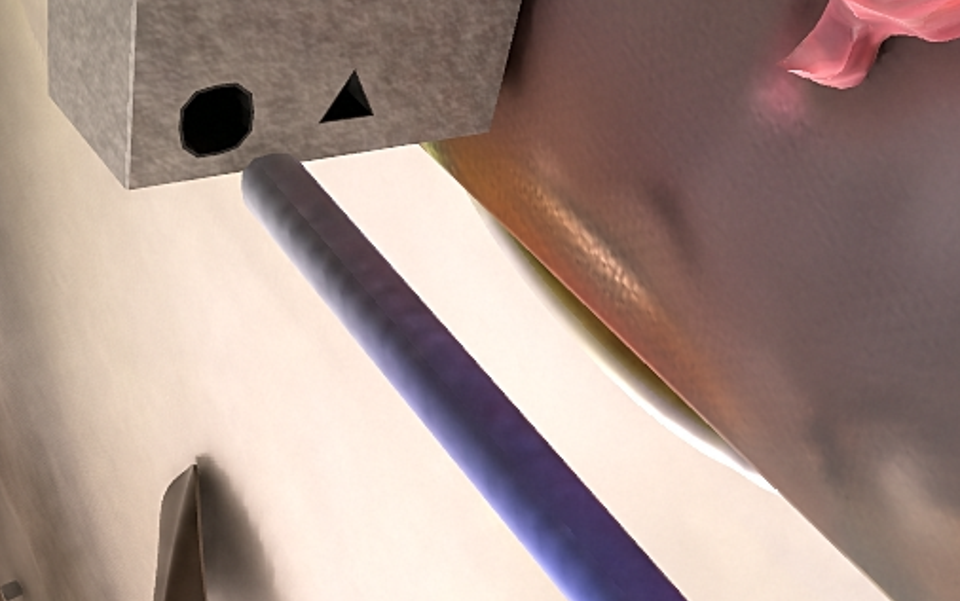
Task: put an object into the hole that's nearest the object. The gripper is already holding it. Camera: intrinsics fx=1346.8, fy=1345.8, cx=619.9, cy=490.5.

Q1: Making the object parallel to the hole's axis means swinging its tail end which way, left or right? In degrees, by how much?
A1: 1° right

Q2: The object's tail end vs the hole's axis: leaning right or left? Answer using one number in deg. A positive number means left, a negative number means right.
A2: +1

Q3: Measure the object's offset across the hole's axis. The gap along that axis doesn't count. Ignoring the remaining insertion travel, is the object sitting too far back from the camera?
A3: Yes.

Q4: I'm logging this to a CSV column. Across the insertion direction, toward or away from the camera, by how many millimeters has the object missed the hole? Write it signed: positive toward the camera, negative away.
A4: -1.7

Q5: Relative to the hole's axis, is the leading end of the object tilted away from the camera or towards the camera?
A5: away

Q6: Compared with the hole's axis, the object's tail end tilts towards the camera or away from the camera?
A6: towards

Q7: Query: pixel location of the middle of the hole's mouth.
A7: (217, 120)

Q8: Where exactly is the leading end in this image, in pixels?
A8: (267, 177)

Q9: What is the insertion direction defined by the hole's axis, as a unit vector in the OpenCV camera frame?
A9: [-0.62, -0.66, 0.43]

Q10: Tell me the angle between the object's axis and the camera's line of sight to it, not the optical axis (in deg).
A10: 35

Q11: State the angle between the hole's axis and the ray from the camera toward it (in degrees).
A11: 42

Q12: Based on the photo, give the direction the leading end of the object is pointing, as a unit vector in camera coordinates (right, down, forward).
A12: [-0.55, -0.60, 0.59]

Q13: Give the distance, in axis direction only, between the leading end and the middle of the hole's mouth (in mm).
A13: 9.6

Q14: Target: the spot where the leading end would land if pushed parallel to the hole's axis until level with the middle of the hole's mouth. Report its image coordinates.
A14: (224, 129)

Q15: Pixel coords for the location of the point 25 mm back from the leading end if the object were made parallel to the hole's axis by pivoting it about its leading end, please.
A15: (391, 314)

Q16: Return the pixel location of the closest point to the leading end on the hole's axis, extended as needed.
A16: (260, 168)
